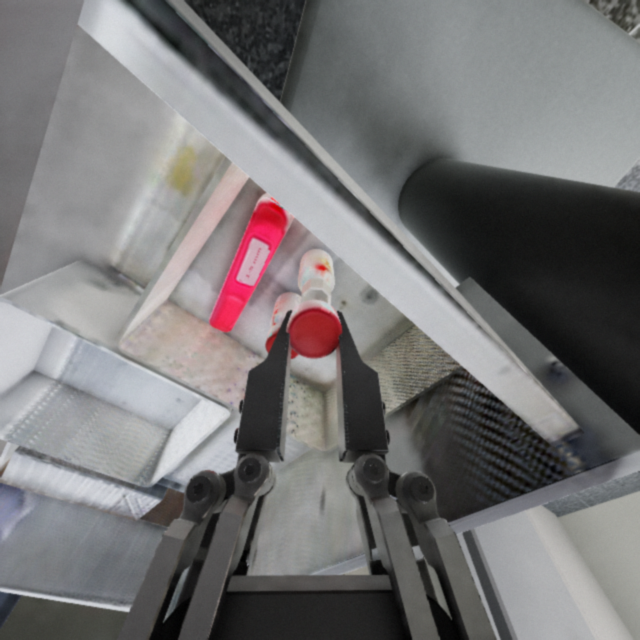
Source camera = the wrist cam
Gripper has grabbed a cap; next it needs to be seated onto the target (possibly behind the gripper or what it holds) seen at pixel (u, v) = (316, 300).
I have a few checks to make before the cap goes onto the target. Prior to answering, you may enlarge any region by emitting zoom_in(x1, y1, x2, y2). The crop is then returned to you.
zoom_in(230, 220, 390, 380)
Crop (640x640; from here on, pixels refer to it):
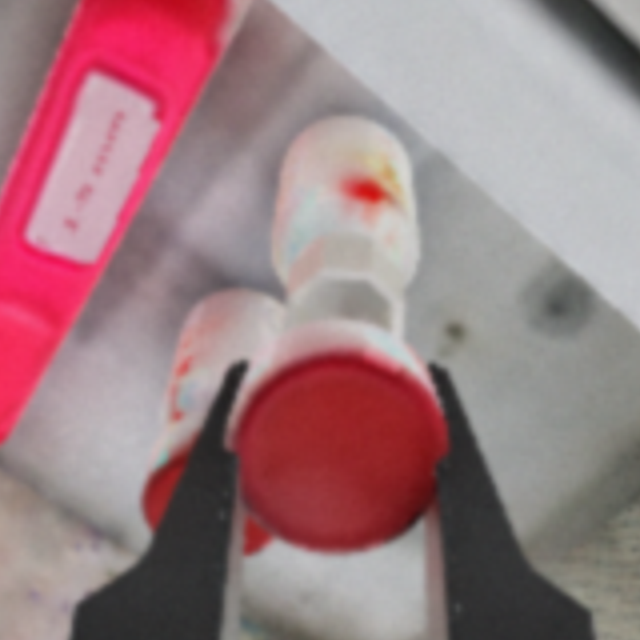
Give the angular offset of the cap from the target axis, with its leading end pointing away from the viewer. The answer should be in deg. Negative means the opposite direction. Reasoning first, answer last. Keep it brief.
If it were straight, the cap would be seen about 35° from end-on
It's seen about 18° from end-on
Its rear end leans 35 - 18 = 17° toward the viewer, so its leading end points away from the viewer
Answer: +17
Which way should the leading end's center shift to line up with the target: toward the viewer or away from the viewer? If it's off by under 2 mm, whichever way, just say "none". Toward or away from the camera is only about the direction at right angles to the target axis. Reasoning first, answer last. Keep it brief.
Leading end at (337, 417), target at (345, 323)
Gap along the axis ≈ 34.2 mm
Pushed straight on, it lands at (340, 276)
Its miss has a component of 46.7 px toward the viewer
Scale that way ≈ 6.32 px/mm
Offset = 46.7 / 6.32 = 7.4 mm
Answer: Away
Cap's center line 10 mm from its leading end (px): (337, 447)
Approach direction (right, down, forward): [0.00, -0.55, 0.83]
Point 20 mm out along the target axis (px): (343, 401)
